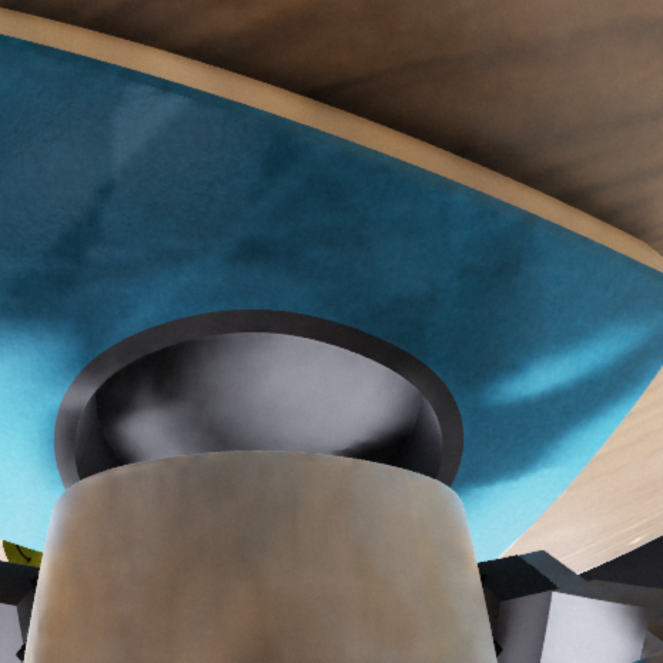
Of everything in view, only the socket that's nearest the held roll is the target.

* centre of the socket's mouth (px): (258, 483)
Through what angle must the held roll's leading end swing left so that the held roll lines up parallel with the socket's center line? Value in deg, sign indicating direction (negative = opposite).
-1
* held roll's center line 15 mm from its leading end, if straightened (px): (257, 632)
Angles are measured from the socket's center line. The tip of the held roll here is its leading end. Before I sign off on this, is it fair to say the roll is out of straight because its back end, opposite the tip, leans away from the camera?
Yes
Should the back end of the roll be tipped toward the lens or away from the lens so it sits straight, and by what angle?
Toward the lens, 11°
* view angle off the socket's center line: 50°
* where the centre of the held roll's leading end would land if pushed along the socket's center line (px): (257, 479)
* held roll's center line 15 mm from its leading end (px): (259, 638)
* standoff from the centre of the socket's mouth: 16.3 mm
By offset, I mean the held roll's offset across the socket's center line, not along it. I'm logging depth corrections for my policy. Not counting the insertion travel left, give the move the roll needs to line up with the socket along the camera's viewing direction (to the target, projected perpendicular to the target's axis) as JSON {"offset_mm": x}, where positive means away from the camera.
{"offset_mm": 1.1}
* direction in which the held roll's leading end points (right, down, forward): [-0.03, -0.61, 0.79]
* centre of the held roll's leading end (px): (257, 552)
